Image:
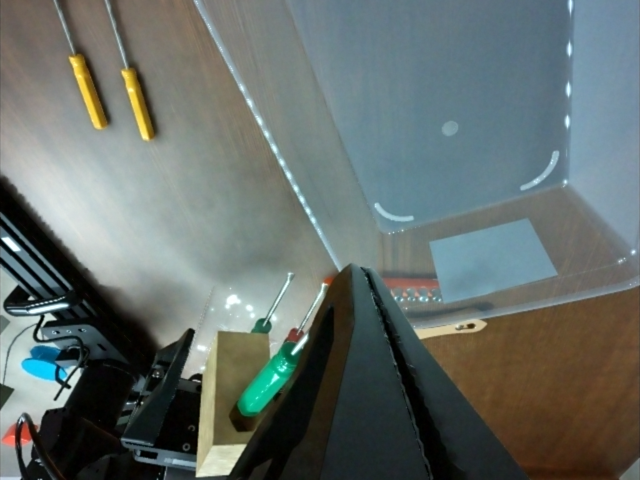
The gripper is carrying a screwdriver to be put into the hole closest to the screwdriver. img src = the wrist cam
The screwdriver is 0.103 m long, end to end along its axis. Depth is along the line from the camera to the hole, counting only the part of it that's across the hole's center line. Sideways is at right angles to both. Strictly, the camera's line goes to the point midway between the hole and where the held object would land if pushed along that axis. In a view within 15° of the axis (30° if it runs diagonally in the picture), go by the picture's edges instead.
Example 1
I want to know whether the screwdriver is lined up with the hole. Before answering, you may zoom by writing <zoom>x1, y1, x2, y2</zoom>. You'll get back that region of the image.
<zoom>210, 340, 310, 440</zoom>
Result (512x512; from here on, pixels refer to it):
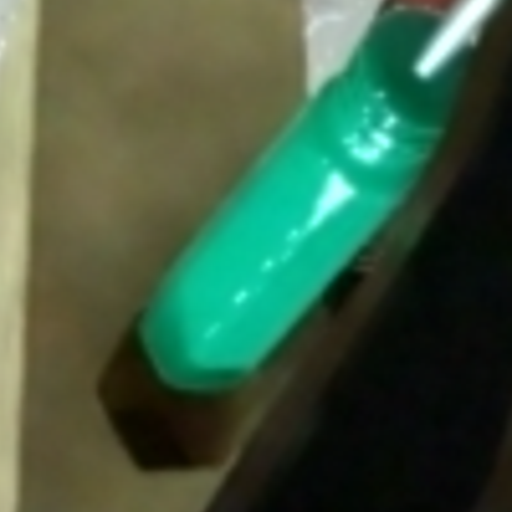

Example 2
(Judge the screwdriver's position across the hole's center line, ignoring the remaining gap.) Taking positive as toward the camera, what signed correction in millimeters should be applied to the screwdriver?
+2.7 mm

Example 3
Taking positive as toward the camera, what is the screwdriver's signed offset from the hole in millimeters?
-2.7 mm

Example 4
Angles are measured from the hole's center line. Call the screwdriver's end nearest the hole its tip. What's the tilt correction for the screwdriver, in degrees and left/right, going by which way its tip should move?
5.0° right

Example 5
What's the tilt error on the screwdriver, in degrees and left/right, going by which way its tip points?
5.0° left

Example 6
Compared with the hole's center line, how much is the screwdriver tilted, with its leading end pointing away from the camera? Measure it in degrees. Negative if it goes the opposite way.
-4.4

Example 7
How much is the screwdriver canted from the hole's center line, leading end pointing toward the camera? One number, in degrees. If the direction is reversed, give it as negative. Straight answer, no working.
4.4
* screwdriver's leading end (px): (192, 340)
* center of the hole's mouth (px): (180, 386)
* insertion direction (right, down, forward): [-0.36, 0.68, 0.64]
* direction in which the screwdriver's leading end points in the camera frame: [-0.46, 0.67, 0.58]
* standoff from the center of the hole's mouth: 3.1 mm
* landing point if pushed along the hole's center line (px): (184, 354)
